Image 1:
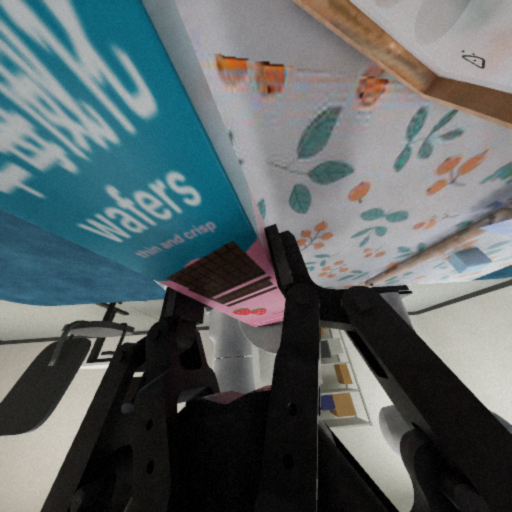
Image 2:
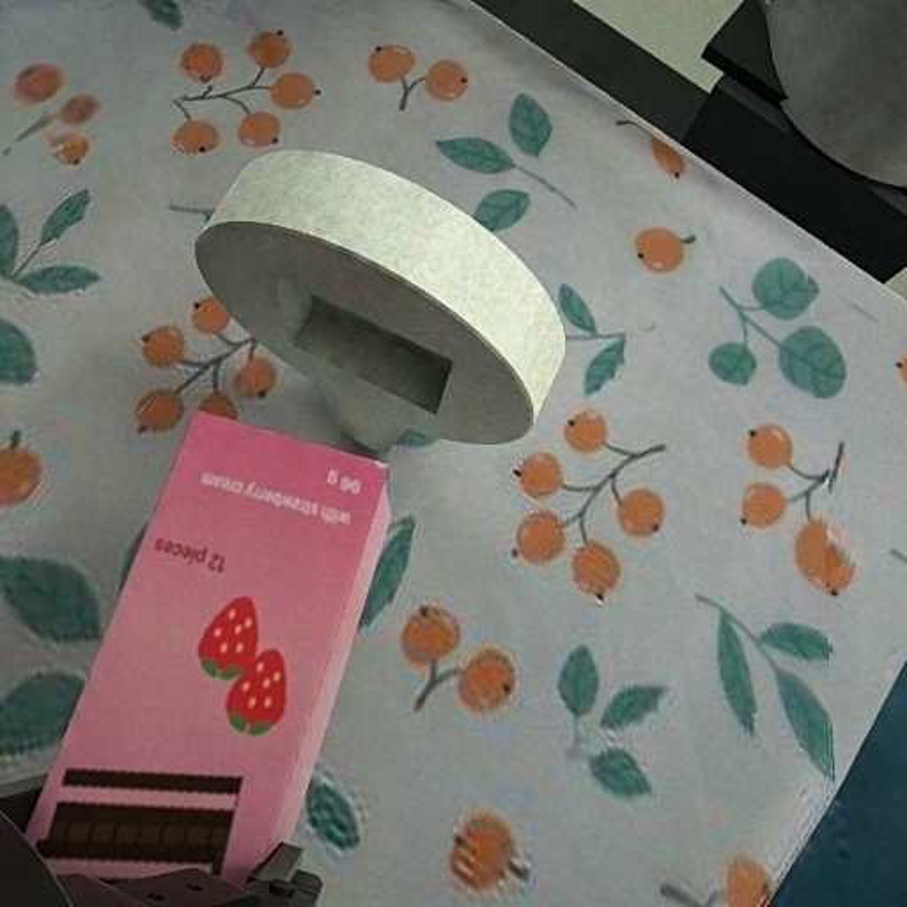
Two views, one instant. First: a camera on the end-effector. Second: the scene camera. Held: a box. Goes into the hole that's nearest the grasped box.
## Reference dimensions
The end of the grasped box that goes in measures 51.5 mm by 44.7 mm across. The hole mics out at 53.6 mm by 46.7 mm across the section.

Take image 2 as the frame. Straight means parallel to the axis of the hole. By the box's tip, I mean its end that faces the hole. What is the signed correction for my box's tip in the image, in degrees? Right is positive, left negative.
8.9°
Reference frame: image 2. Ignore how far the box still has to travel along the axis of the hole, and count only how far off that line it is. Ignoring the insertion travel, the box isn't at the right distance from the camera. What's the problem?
It's too close to the camera.
